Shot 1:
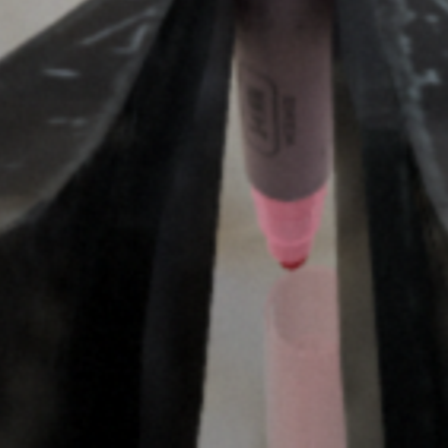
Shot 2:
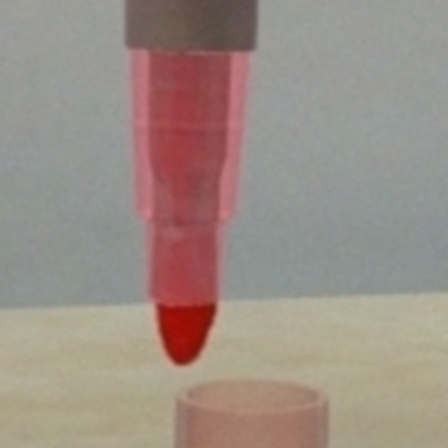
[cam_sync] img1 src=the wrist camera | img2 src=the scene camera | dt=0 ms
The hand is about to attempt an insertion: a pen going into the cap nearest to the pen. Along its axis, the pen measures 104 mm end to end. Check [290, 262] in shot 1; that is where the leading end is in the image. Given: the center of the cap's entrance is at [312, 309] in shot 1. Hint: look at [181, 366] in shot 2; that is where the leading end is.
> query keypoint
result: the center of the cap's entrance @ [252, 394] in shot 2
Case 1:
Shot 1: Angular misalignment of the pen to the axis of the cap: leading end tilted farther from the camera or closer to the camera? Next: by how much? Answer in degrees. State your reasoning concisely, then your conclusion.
Leading end at [290, 262]
50 mm back along its center line: [286, 49]
If it were straight, that would be at [287, 45]
The difference has a component of 3.6 px closer to the camera
At about 7.61 px/mm, that's 3.6 / 7.61 = 0.5 mm
Its upper end leans asin(0.5 / 50) = 1° that way, so its leading end points farther from the camera
Answer: farther, 1°

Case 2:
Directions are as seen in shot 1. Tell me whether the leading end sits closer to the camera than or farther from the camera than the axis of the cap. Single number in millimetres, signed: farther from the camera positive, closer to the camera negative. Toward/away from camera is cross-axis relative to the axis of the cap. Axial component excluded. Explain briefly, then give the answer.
Shot 1: leading end at [290, 262], cap at [312, 309]
Shot 2: leading end at [181, 366], cap at [252, 394]
Let g be the gap along the axis, d the offset away from shot 1's camera, and s the offset to the right in shot 1
s ≈ -2.9 mm
In shot 1 it looks 5.7 mm out along the axis: 0.42 g + 0.91 d + 0.02 s = 5.7
In shot 2 it looks 2.1 mm out along the axis: 0.98 g + 0.16 d + 0.15 s = 2.1
Solving: g = 1.7 mm, d = 5.6 mm
Answer: 5.6

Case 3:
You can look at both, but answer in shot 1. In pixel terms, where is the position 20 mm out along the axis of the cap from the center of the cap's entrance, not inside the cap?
[312, 234]

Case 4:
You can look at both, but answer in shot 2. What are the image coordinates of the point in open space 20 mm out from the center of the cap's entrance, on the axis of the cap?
[258, 148]

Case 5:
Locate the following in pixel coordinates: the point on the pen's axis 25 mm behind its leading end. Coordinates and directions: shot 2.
[190, 63]

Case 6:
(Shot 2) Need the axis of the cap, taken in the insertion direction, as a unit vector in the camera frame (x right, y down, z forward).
[-0.02, 1.00, -0.01]

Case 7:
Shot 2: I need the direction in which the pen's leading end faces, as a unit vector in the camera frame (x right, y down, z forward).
[-0.03, 1.00, -0.01]

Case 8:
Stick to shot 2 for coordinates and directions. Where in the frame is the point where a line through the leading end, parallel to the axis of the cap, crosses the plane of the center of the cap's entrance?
[181, 387]

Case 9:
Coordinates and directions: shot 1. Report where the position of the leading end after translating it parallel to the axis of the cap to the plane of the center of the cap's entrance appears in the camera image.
[290, 268]
